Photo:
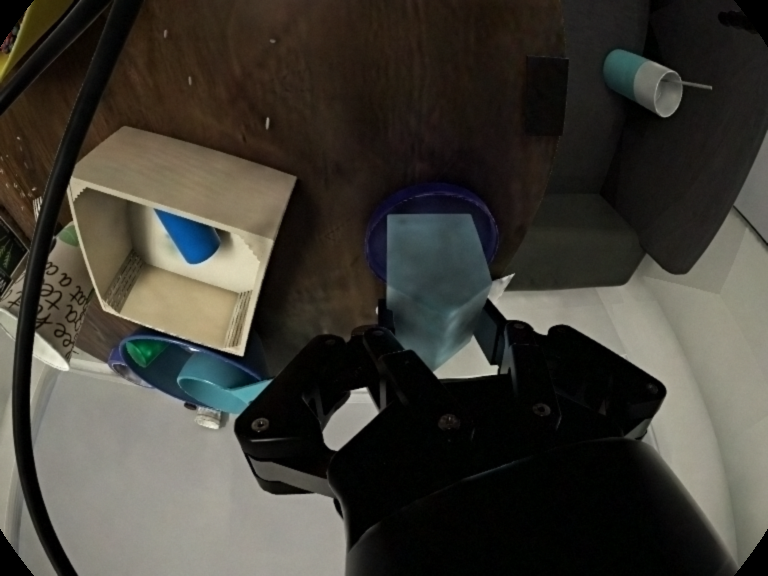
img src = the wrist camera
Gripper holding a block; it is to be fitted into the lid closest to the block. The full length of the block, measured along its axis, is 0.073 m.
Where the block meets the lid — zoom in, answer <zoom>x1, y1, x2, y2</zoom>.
<zoom>170, 30, 560, 420</zoom>
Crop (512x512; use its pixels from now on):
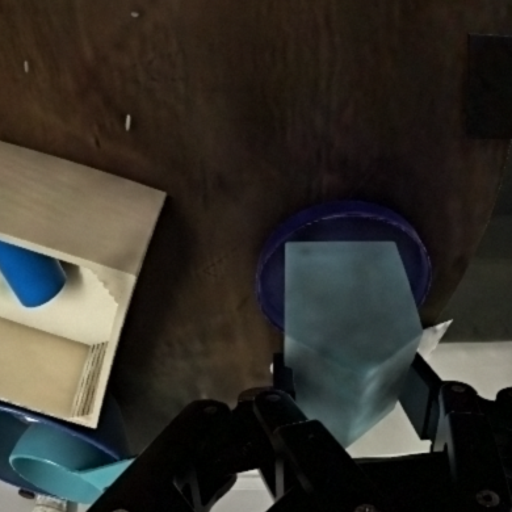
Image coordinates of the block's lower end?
(336, 283)
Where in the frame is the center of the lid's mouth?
(345, 290)
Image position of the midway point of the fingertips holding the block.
(343, 370)
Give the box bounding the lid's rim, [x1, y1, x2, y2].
[259, 216, 428, 345]
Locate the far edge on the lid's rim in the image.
(355, 344)
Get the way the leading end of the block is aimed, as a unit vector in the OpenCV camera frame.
[-0.03, -0.76, 0.65]
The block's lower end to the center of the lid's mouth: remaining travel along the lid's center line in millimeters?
13 mm
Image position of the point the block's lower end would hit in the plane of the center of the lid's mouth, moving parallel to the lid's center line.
(332, 266)
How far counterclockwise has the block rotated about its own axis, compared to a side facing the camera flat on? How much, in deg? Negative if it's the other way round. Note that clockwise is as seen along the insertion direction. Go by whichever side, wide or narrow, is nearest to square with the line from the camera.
-13
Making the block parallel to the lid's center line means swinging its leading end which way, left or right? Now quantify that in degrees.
0°
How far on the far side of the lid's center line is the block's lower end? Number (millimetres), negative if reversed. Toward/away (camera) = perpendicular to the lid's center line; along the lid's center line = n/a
-18
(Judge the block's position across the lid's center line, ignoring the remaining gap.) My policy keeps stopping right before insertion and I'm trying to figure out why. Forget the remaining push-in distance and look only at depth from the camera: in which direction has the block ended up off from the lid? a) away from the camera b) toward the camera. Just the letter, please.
b
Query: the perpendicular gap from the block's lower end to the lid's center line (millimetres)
18
